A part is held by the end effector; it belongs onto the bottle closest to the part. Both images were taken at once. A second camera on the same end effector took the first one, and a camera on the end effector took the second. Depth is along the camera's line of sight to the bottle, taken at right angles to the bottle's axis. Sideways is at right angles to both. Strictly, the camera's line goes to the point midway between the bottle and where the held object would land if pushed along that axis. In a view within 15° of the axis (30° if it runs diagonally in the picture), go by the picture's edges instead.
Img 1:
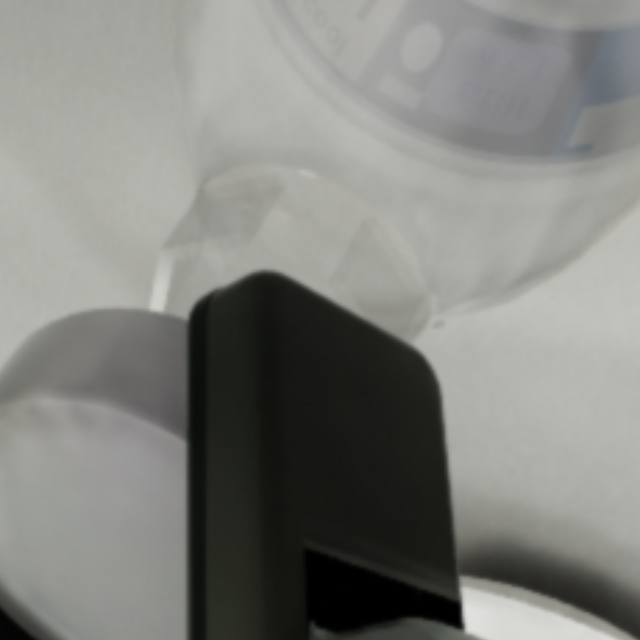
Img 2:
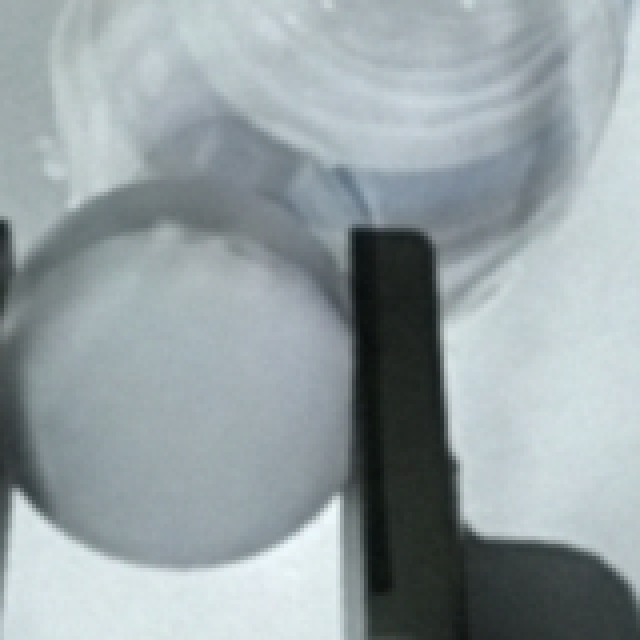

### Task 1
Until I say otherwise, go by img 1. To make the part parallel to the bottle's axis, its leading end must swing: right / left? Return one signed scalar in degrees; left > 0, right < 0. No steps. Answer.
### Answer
-1
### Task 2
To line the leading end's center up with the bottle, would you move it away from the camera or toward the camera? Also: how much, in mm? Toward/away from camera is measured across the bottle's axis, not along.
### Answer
Away, 1 mm
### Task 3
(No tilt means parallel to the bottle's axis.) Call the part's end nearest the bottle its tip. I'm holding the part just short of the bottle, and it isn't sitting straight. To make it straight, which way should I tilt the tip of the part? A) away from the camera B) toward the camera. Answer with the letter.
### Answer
B
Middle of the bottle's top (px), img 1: x=266, y=335
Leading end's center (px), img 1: x=166, y=451
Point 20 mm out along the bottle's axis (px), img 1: x=165, y=510
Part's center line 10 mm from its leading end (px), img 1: x=118, y=537
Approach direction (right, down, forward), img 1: [0.41, -0.66, 0.63]
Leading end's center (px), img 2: x=180, y=343
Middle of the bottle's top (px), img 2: x=224, y=283
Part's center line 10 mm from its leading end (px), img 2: x=175, y=396
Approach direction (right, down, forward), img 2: [0.30, -0.44, 0.85]
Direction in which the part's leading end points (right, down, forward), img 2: [0.09, -0.37, 0.92]
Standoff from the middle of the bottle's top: 16 mm
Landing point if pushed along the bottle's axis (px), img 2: x=223, y=258
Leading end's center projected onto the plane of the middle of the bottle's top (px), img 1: x=247, y=315
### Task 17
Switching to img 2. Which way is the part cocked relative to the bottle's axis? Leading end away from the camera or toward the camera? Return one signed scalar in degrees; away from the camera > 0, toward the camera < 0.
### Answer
9
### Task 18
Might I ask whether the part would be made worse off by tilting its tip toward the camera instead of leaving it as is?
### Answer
No
